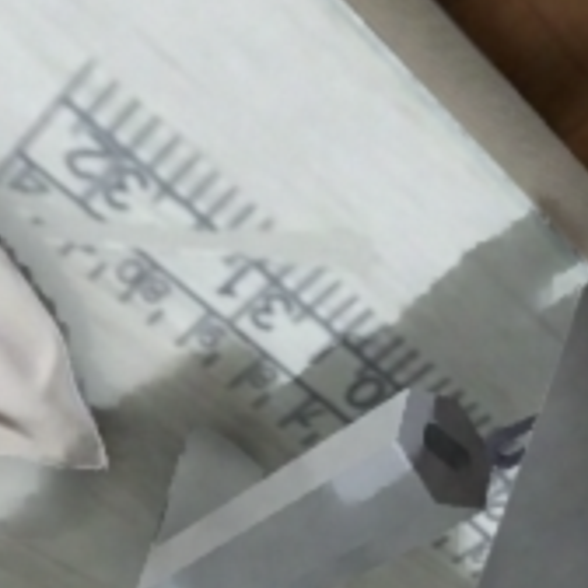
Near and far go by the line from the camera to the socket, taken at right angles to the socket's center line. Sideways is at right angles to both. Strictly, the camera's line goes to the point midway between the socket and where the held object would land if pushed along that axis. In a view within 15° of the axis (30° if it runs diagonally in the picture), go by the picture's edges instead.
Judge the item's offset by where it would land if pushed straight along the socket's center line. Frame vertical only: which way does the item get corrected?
Toward the top

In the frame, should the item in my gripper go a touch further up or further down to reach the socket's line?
up

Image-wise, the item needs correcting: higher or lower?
Higher
